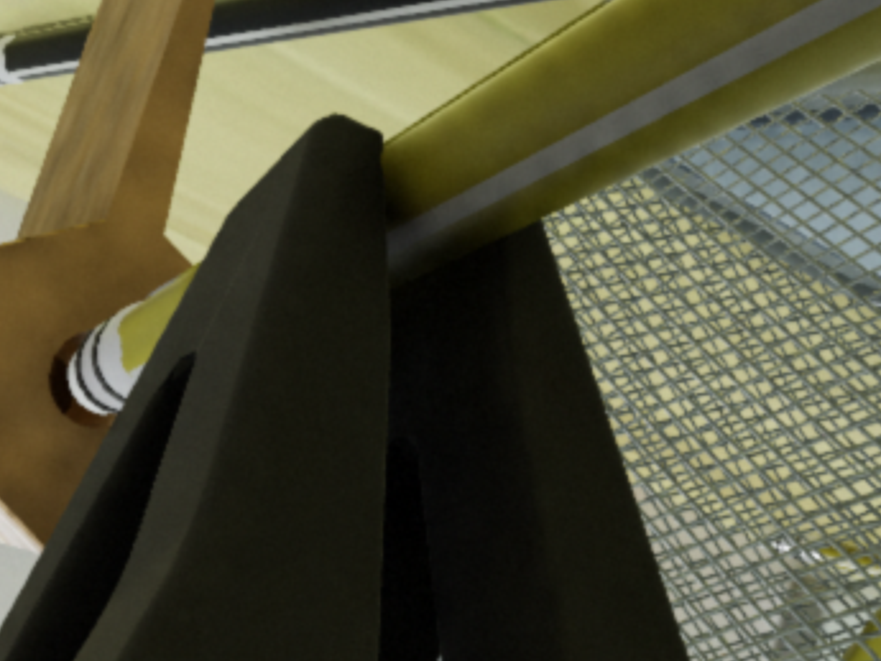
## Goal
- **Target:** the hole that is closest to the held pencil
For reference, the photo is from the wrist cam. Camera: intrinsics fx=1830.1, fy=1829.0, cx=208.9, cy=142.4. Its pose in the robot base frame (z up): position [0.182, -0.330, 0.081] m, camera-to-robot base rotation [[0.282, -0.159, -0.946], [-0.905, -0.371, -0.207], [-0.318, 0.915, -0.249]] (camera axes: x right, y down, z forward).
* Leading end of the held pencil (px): [102, 377]
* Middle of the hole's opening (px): [97, 378]
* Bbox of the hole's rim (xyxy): [48, 329, 145, 428]
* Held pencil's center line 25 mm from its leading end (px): [195, 325]
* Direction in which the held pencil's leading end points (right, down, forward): [-0.33, 0.27, 0.90]
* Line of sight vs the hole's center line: 13°
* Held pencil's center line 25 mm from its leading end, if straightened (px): [179, 364]
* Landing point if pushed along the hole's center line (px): [97, 378]
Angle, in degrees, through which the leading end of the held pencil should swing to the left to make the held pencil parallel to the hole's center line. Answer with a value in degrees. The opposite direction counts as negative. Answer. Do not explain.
-3
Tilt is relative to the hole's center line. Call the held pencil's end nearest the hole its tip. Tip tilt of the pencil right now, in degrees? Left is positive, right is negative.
+3°
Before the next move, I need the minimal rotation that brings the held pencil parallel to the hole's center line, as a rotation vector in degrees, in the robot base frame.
[0, -7, 1]
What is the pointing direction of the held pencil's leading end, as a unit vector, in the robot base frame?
[-0.99, 0.01, 0.13]
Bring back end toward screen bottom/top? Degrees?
Toward screen bottom, 7°
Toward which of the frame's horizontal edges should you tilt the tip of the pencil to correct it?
Toward the top edge
